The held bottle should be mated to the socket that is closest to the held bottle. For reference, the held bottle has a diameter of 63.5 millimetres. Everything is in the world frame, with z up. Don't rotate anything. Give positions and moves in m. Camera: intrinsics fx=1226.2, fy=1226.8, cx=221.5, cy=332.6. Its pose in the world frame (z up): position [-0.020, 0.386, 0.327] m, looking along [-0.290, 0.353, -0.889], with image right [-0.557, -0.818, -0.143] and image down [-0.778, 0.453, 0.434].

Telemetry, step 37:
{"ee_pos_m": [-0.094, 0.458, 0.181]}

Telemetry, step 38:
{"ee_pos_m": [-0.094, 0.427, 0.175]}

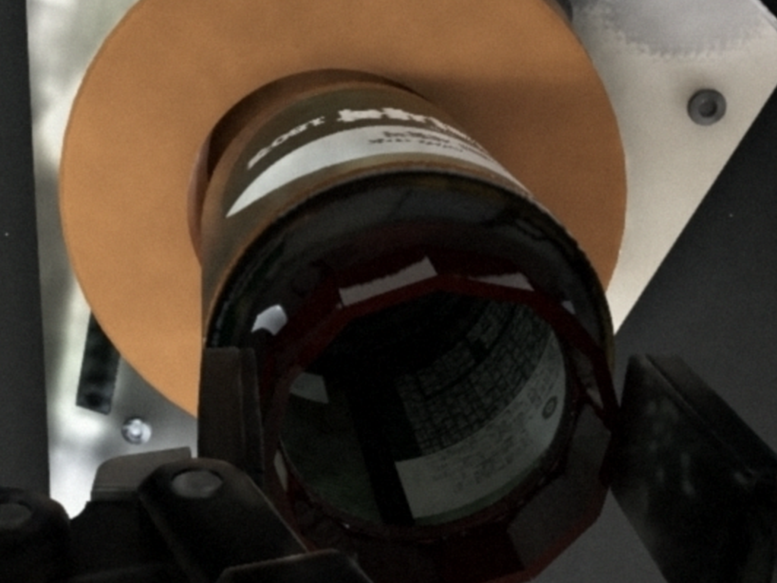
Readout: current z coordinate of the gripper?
0.175 m
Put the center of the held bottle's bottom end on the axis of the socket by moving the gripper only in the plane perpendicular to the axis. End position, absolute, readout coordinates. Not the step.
[-0.094, 0.431, 0.175]
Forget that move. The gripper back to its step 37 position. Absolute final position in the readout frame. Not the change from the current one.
[-0.094, 0.458, 0.181]
